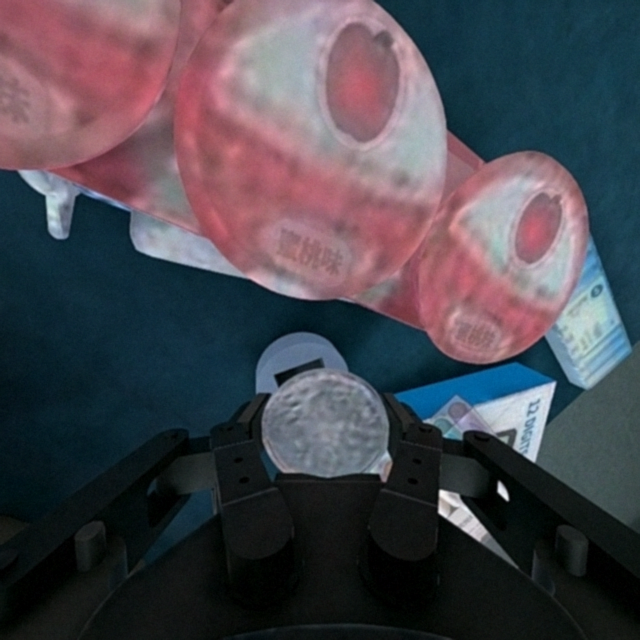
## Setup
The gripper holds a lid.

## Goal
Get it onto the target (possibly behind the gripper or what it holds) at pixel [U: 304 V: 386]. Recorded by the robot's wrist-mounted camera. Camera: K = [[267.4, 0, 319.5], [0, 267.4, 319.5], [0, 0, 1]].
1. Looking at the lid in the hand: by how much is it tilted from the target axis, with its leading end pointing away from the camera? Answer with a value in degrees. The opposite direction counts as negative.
10

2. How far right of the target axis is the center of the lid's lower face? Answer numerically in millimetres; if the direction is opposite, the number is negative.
2.8

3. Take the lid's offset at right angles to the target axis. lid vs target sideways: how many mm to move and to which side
2.8 mm, left

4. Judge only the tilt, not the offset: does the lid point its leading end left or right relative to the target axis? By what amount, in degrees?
Right, 12°

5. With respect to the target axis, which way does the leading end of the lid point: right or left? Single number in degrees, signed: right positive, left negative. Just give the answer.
12

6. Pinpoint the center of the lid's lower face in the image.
[324, 425]

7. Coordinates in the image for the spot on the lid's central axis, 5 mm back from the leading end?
[324, 431]

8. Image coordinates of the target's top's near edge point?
[289, 346]

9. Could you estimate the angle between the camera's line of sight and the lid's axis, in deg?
34°

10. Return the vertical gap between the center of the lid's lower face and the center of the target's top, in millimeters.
37.4 mm

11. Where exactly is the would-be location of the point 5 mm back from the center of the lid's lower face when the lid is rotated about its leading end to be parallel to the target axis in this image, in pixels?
[327, 432]

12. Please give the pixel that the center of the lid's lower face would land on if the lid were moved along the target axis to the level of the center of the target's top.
[309, 385]
